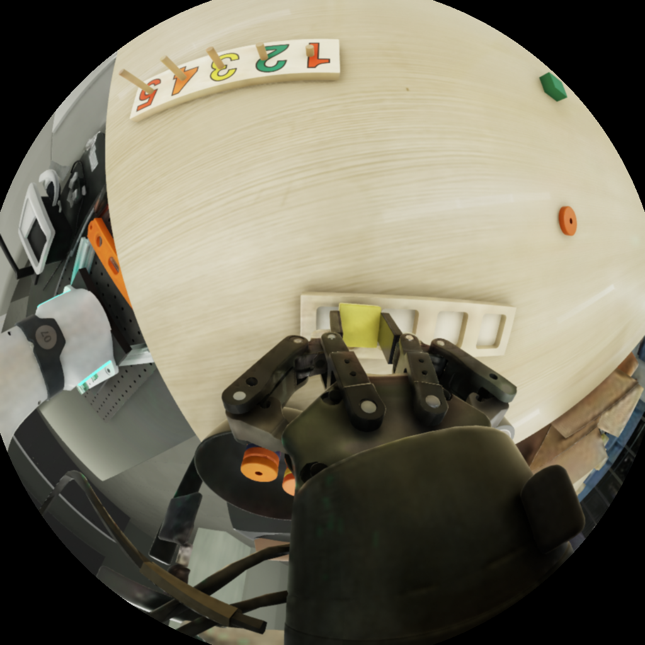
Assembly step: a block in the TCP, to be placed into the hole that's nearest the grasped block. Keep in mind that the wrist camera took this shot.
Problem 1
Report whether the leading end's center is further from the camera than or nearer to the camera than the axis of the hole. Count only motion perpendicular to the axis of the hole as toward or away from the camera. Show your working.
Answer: Leading end at [356, 324], hole at [336, 328]
Gap along the axis ≈ 7.0 mm
Pushed straight in, it lands at [355, 321]
Its miss has a component of 2.0 px nearer to the camera
Scale that way ≈ 1.18 px/mm
Offset = 2.0 / 1.18 = 1.7 mm
Final answer: nearer
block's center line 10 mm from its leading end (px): [359, 326]
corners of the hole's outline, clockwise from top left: [316, 306], [359, 307], [355, 349], [315, 348]
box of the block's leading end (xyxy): [335, 302, 378, 344]
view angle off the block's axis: 14°
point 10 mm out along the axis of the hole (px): [337, 333]
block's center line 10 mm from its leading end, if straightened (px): [358, 328]
